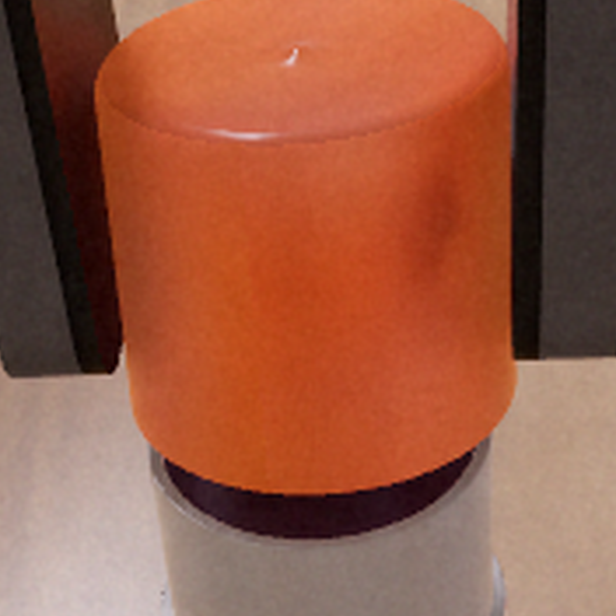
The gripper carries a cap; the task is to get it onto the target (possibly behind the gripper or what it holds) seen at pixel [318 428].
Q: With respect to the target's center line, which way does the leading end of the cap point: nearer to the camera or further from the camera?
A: nearer
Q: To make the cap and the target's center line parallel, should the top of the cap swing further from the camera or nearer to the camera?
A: nearer
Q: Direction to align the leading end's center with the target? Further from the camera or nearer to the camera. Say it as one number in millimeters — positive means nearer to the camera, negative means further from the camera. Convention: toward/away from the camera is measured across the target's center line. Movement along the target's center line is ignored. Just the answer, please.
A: 0.3
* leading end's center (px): (322, 383)
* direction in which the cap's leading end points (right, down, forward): [0.10, 0.80, 0.59]
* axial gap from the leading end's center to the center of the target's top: 3.8 mm
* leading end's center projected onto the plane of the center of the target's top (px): (325, 425)
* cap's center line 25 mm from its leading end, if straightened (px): (297, 68)
